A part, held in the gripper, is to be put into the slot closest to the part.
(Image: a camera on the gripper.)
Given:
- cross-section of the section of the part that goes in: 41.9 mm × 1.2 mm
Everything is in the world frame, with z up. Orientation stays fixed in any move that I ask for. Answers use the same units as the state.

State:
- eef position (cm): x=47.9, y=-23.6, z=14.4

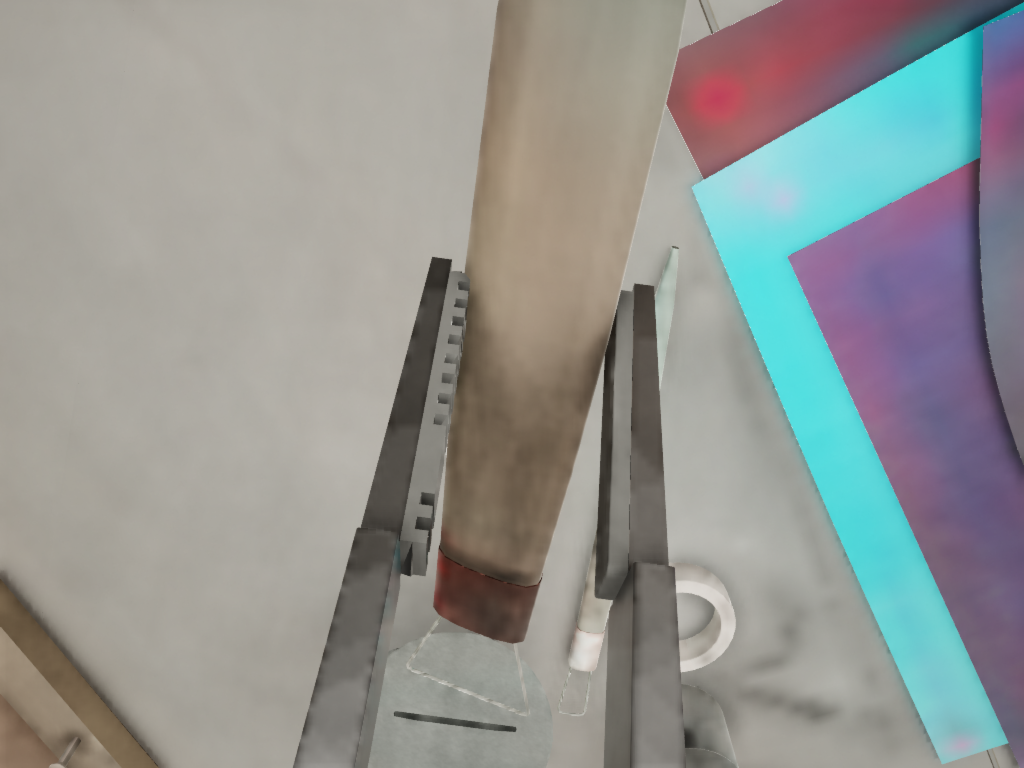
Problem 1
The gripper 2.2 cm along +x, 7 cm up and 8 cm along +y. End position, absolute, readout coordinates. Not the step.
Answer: x=50.1, y=-15.6, z=21.4
